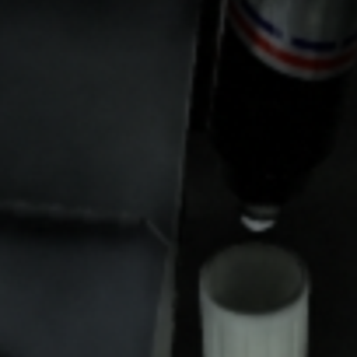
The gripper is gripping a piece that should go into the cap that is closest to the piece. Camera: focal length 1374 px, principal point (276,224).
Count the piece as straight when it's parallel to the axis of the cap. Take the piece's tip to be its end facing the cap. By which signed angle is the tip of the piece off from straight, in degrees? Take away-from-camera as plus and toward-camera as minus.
+15°

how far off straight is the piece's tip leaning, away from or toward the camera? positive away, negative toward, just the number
+15°

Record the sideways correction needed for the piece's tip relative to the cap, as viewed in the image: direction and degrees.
Right, 5°

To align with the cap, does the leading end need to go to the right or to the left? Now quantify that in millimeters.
0 mm

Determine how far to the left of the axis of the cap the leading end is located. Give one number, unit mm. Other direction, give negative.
0
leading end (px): (256,226)
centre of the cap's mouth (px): (254,274)
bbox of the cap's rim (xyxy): [207, 243, 300, 308]
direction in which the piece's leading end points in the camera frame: [-0.09, 0.54, 0.84]

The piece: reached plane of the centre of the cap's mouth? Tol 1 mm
no
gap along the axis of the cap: 8 mm
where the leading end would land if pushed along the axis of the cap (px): (257,274)
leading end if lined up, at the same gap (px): (253,226)
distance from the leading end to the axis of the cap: 0 mm
